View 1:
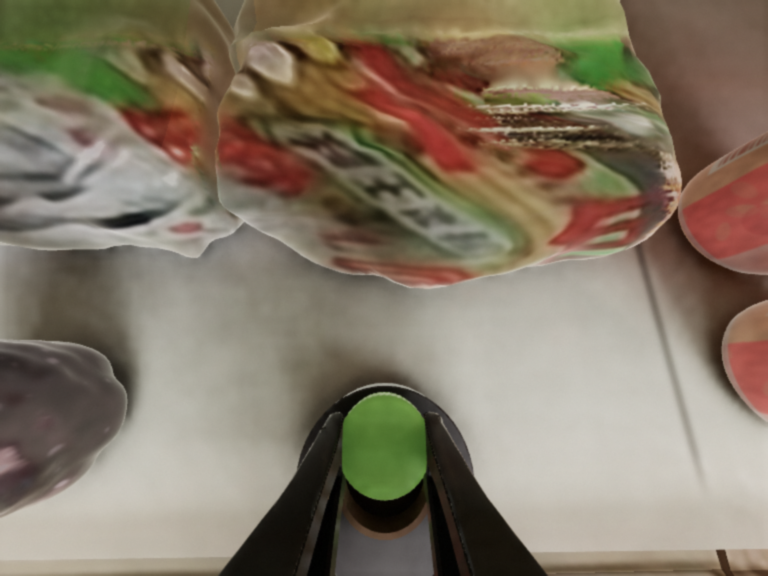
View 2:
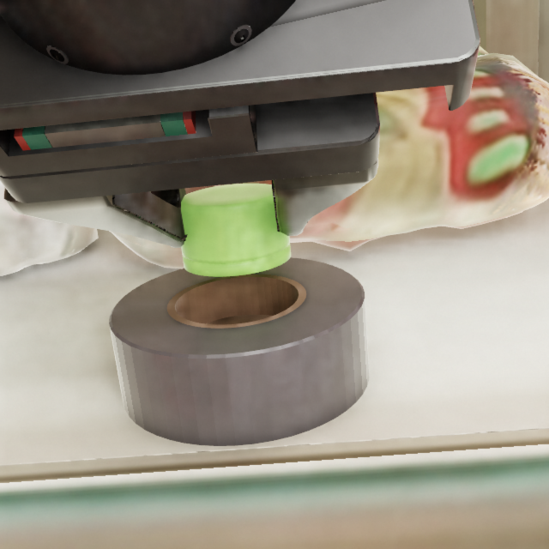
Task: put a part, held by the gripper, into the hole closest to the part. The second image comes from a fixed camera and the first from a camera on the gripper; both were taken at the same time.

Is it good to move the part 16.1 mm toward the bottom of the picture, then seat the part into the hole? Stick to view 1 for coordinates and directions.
No. Tilt the part's rear end 3° toward the bottom of the picture, pivoting on its leading end. Then make that move, and guide it straight in.
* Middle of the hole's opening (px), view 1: (385, 480)
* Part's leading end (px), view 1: (384, 435)
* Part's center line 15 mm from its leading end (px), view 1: (384, 443)
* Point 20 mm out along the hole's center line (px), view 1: (385, 506)
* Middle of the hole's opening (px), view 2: (236, 299)
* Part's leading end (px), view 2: (237, 261)
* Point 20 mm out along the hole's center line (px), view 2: (228, 225)
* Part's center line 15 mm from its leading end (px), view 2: (231, 208)
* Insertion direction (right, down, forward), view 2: [0.09, 0.93, 0.35]
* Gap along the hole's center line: 4.7 mm
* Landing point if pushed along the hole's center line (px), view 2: (239, 277)
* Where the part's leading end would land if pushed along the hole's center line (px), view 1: (384, 432)
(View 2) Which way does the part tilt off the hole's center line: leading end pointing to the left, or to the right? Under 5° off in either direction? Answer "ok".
ok
